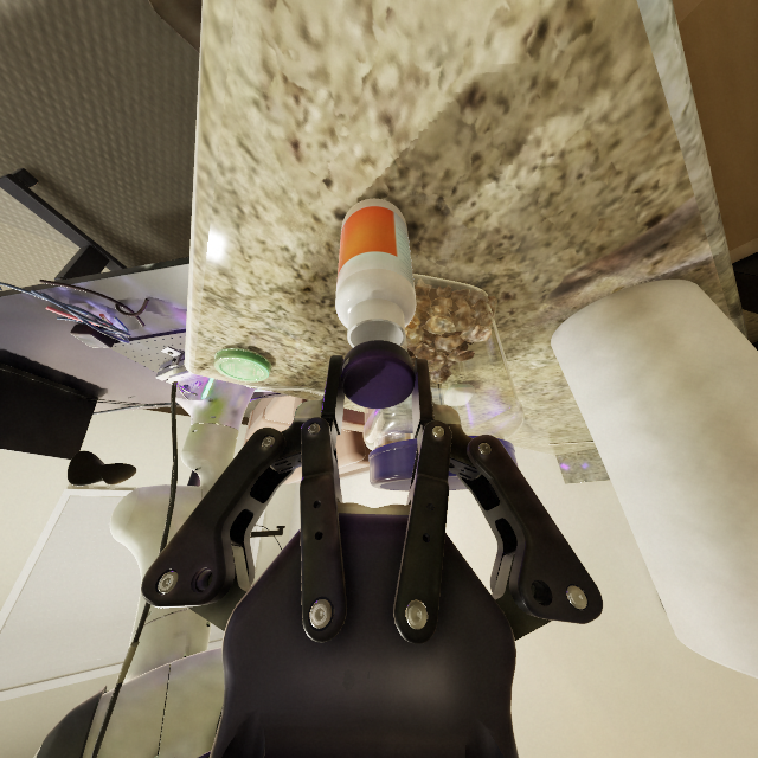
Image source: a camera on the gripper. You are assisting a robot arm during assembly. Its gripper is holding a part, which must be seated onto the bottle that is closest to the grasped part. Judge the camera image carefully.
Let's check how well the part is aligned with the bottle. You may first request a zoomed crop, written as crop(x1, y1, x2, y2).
crop(330, 320, 450, 440)
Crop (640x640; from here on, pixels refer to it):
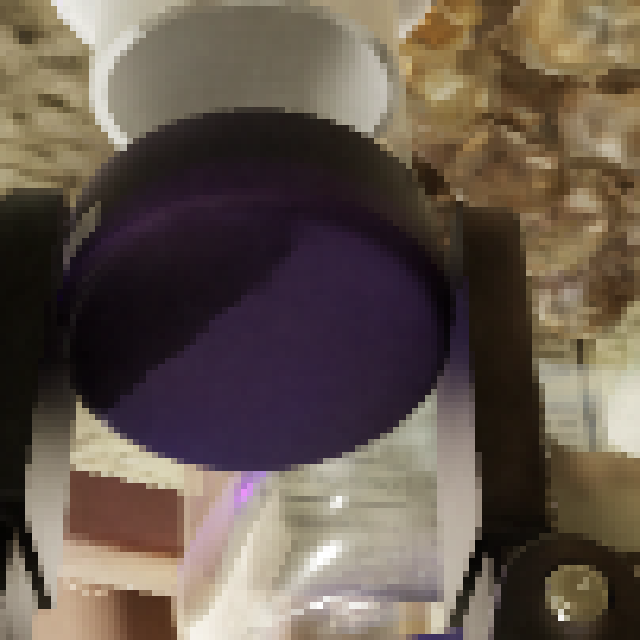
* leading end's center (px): [251, 256]
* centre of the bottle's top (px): [247, 100]
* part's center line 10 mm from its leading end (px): [254, 321]
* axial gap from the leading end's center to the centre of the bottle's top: 17.0 mm
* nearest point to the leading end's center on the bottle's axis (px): [249, 231]
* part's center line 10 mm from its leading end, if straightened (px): [253, 338]
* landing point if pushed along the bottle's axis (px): [249, 128]

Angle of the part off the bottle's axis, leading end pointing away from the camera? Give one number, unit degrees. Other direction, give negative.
17

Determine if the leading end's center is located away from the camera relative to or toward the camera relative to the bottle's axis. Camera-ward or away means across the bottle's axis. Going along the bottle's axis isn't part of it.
away

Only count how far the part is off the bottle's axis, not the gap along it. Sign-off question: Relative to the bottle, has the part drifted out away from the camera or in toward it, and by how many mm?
Out away from the camera, 5.2 mm
